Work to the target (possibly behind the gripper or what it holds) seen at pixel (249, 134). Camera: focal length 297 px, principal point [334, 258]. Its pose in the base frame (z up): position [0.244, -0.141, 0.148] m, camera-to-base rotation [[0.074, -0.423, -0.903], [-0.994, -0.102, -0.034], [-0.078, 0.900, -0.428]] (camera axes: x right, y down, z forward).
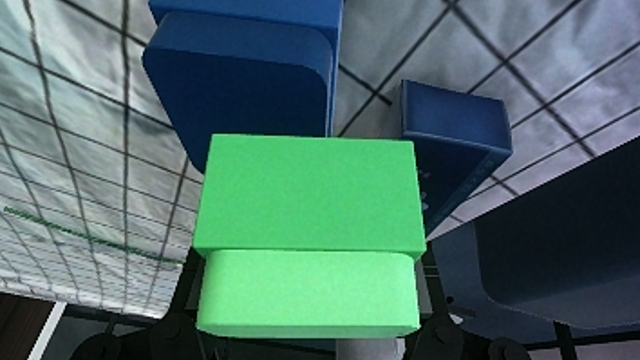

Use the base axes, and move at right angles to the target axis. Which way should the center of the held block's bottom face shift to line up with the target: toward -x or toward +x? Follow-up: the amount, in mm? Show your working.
Move to the right ≈ -29.5 mm, along [-0.21, -0.98, 0.00]
Move further from the camera ≈ -5.2 mm, along [-0.98, 0.21, 0.00]
x: -29.5 × -0.21 + -5.2 × -0.98 = 11.3 mm
=> +x, 11.3 mm
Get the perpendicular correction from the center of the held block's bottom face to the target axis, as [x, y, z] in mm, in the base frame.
[11.4, 27.7, 0.0]
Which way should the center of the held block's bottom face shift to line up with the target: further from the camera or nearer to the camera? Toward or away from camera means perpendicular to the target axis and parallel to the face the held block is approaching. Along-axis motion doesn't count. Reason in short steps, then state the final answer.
Leading end at [314, 193], target at [249, 134]
Gap along the axis ≈ 16.0 mm
Pushed straight on, it lands at [318, 163]
Its miss has a component of 9.1 px further from the camera
Scale that way ≈ 1.77 px/mm
Offset = 9.1 / 1.77 = 5.1 mm
=> Nearer
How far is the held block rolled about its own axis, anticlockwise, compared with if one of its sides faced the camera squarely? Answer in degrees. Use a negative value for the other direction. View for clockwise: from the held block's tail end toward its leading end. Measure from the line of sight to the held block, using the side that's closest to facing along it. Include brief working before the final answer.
Across its leading end, its midline runs from [236, 191] to [390, 195]
Square to the camera, that would run from [236, 190] to [390, 196]
So it's rolled about 1° anticlockwise
=> 1
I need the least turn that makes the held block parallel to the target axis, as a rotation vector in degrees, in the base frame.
[-5, 4, 0]
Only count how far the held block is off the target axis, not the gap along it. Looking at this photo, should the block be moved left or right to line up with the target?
It should be moved left.
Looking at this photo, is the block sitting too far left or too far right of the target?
It's sitting too far right.
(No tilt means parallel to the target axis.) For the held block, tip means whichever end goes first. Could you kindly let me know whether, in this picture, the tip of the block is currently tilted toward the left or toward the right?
The tip is tilted toward the left.
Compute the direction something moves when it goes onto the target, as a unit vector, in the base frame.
[0.00, 0.00, -1.00]
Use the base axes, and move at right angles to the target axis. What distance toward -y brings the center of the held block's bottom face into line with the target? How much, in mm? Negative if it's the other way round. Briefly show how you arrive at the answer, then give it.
Move to the right ≈ -29.5 mm, along [-0.21, -0.98, 0.00]
Move further from the camera ≈ -5.2 mm, along [-0.98, 0.21, 0.00]
y: -29.5 × -0.98 + -5.2 × 0.21 = 27.8 mm
=> -27.8
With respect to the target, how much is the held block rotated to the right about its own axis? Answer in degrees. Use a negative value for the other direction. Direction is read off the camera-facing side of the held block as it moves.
-1
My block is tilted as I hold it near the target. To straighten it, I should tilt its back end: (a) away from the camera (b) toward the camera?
b
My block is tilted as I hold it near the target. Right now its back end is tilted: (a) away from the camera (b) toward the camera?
a
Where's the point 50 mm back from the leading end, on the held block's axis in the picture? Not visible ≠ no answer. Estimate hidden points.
[312, 317]
